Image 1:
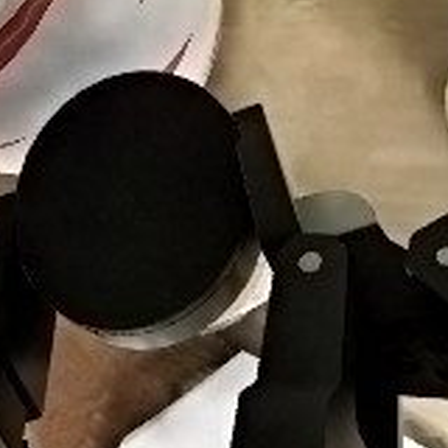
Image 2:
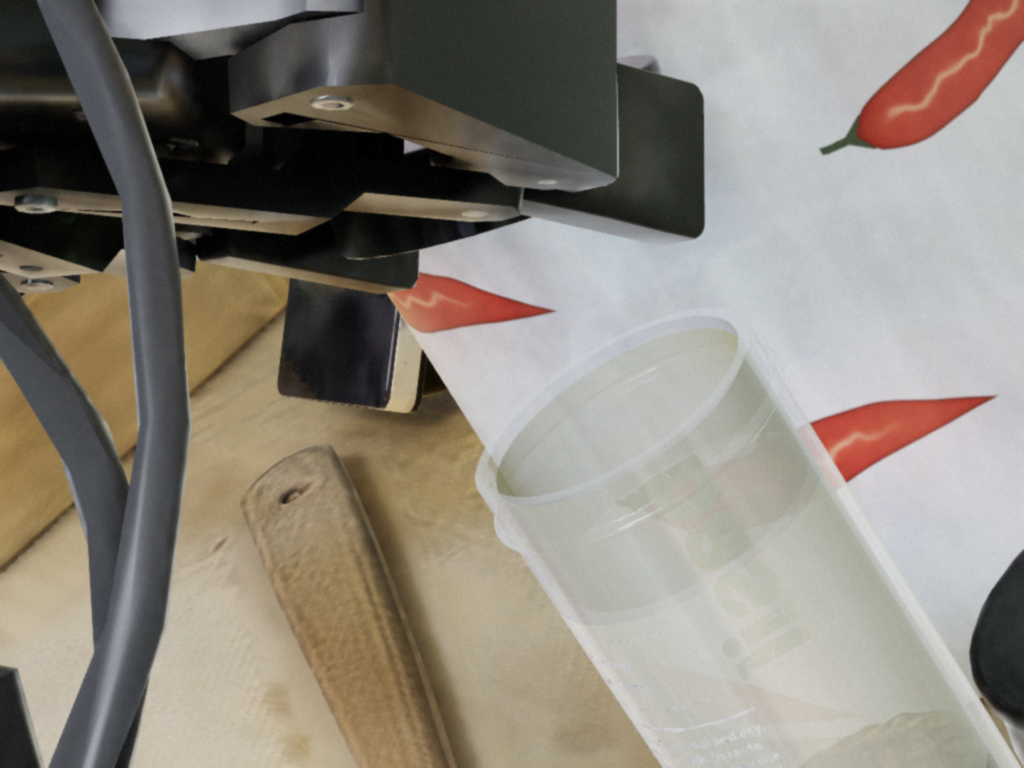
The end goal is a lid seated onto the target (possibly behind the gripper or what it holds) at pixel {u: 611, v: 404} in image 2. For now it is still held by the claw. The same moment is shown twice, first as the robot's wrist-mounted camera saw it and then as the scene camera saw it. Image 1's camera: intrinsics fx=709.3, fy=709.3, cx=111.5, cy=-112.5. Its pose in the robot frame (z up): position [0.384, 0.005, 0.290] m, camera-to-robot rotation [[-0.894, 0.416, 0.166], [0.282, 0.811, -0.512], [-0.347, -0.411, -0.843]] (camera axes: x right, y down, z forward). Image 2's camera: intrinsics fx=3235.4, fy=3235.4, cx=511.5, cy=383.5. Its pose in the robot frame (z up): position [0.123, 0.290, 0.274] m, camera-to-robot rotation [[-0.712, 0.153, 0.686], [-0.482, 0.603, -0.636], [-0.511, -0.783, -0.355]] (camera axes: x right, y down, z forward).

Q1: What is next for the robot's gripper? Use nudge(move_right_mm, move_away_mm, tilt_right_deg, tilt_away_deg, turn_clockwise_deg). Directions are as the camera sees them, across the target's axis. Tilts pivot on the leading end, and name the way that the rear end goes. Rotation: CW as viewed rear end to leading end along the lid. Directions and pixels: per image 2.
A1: nudge(-4.0, 1.6, -14, -10, 0)
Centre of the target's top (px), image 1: [177, 224]
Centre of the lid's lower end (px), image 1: [147, 207]
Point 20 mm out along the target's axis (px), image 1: [154, 223]
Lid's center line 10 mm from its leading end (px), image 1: [130, 190]
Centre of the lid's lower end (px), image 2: [512, 198]
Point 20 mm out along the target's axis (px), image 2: [541, 295]
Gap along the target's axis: 35.0 mm
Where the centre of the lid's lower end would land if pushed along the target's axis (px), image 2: [636, 393]
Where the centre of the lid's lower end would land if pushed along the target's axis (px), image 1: [189, 212]
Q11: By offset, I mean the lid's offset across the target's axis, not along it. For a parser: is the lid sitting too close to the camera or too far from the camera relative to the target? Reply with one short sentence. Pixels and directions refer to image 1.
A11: It is too close to the camera.
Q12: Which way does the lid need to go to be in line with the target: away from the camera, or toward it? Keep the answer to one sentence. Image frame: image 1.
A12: It needs to go away from the camera.
